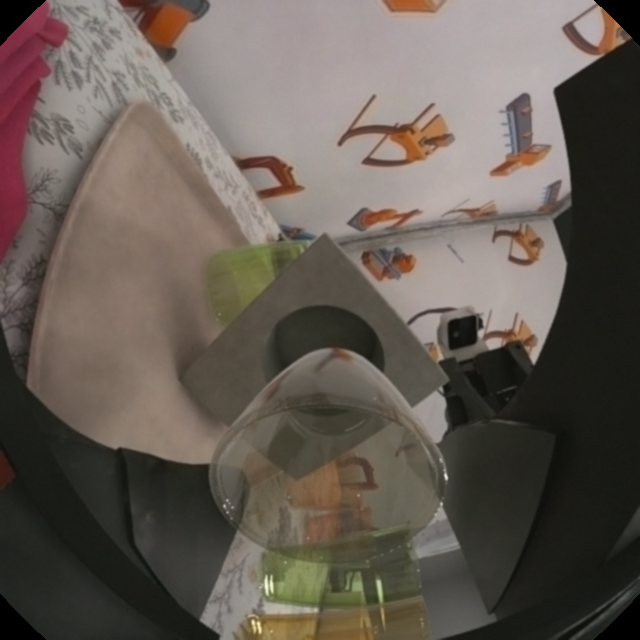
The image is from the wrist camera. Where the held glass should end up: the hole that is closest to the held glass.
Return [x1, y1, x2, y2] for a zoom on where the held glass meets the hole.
[140, 250, 490, 600]
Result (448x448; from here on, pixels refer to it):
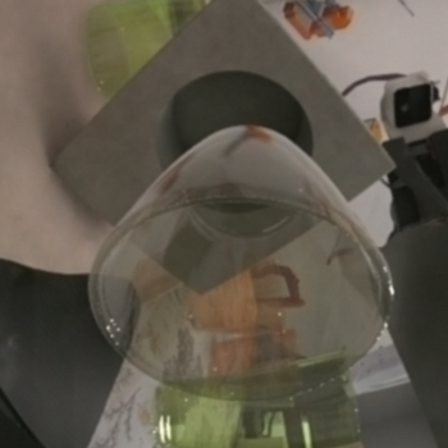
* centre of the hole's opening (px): (233, 148)
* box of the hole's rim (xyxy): [155, 70, 312, 213]
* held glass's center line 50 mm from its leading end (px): (243, 257)
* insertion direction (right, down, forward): [0.05, -0.29, 0.96]
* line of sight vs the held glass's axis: 26°
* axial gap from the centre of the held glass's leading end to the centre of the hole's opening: 13.1 mm
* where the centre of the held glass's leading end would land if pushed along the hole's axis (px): (247, 171)

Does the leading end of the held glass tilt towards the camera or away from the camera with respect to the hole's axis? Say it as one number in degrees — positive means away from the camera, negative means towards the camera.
6

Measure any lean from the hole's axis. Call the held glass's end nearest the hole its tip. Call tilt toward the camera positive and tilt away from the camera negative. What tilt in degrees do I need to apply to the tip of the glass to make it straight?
+6°

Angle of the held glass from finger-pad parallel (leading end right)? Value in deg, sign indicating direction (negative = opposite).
0

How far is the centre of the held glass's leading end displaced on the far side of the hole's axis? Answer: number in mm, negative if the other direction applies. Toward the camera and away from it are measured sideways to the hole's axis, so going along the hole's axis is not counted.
11.0
